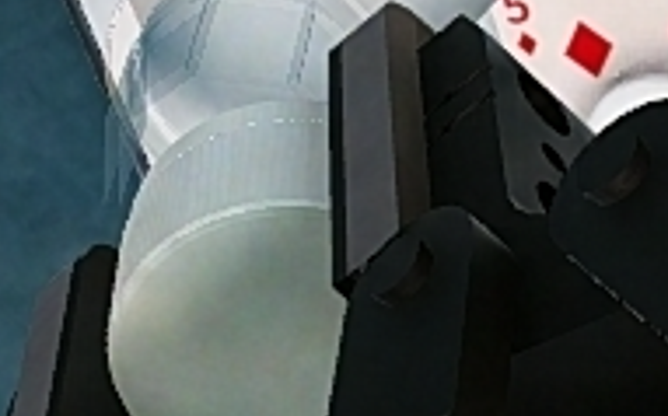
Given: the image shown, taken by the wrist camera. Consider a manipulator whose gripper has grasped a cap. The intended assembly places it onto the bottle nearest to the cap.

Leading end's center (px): x=299, y=241
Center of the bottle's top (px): x=235, y=181
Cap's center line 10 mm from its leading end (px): x=297, y=310
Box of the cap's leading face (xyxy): [128, 98, 469, 374]
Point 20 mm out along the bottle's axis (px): x=198, y=322
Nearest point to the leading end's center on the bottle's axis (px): x=227, y=209
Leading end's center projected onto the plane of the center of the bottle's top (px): x=305, y=212

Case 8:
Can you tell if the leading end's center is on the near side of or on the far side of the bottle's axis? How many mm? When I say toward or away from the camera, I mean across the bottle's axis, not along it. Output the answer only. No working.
1.7 mm to the far side

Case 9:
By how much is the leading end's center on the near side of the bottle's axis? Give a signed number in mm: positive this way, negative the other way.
-1.7

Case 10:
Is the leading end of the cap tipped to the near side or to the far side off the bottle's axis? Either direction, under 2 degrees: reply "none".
Far side

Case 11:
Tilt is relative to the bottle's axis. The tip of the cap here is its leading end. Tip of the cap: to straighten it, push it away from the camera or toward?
Toward
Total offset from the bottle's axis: 7.1 mm
